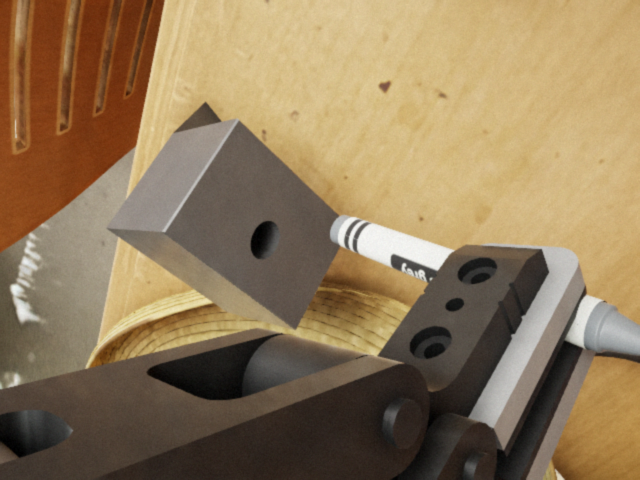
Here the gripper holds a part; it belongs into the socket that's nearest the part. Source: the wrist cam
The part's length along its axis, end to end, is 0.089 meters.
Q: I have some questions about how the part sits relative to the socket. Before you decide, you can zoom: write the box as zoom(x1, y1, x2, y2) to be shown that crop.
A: zoom(190, 90, 480, 380)
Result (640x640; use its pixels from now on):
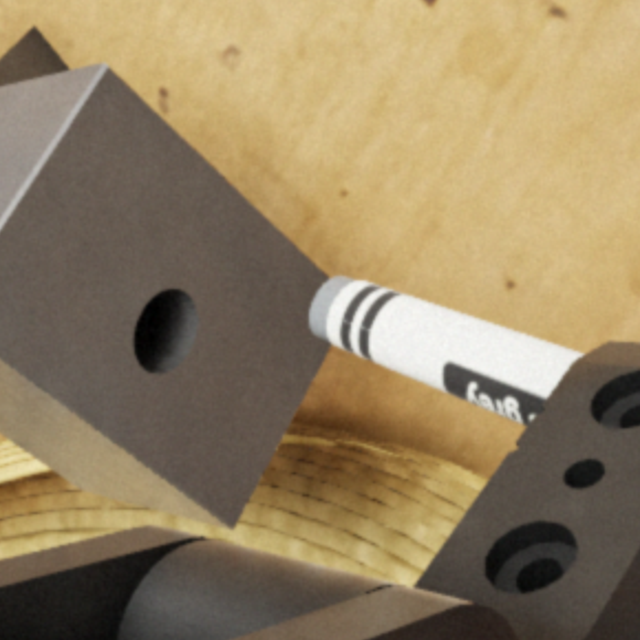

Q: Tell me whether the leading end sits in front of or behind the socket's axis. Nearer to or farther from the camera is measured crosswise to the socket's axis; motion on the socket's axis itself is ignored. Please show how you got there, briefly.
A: Leading end at x=328, y=305, socket at x=166, y=331
Gap along the axis ≈ 27.4 mm
Pushed straight in, it lands at x=200, y=300
Its miss has a component of 32.3 px away from the viewer
Scale that way ≈ 5.98 px/mm
Offset = 32.3 / 5.98 = 5.4 mm
Answer: behind

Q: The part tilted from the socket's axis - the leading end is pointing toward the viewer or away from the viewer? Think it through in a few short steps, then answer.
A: If it were straight, the part would be seen about 41° from end-on
It's seen about 36° from end-on
Its tail end leans 41 - 36 = 5° toward the viewer, so its leading end points away from the viewer
Answer: away
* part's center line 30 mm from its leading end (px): x=487, y=364
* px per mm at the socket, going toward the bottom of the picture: 7.3
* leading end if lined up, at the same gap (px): x=292, y=340
